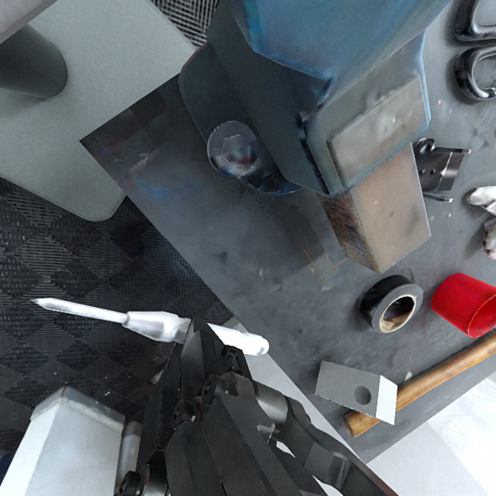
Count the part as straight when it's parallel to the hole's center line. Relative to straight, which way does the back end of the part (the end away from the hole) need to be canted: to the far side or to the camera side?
Far side
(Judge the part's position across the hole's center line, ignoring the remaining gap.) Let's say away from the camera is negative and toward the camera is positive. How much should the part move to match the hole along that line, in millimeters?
+5 mm
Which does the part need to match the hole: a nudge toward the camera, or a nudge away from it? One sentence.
It needs a nudge toward the camera.
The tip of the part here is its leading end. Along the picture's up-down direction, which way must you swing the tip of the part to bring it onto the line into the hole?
Downward
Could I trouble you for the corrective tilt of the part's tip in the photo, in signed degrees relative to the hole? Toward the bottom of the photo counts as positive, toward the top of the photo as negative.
+8°
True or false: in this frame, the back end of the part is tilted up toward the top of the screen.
False
